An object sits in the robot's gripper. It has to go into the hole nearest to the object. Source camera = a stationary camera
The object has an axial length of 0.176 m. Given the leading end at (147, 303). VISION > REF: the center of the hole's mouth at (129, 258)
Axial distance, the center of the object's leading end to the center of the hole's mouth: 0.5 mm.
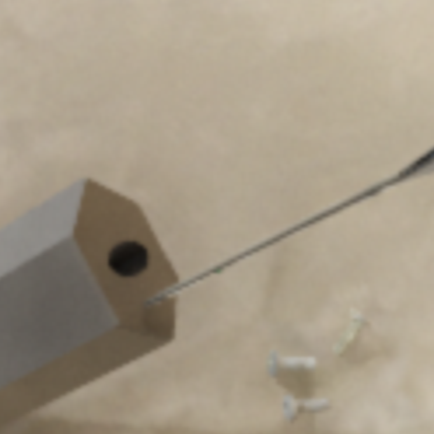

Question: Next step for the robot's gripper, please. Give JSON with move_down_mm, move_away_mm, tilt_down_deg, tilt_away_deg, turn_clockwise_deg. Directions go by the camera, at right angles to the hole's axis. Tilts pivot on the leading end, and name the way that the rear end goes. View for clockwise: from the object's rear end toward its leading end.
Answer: {"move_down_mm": -4.8, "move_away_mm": 2.1, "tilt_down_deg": 0, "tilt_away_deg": 0, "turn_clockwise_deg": 0}

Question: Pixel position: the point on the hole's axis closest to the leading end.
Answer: (133, 256)

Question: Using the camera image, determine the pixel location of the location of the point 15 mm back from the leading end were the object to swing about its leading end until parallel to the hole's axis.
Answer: (273, 238)

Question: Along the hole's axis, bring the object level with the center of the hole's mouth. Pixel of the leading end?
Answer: (143, 305)
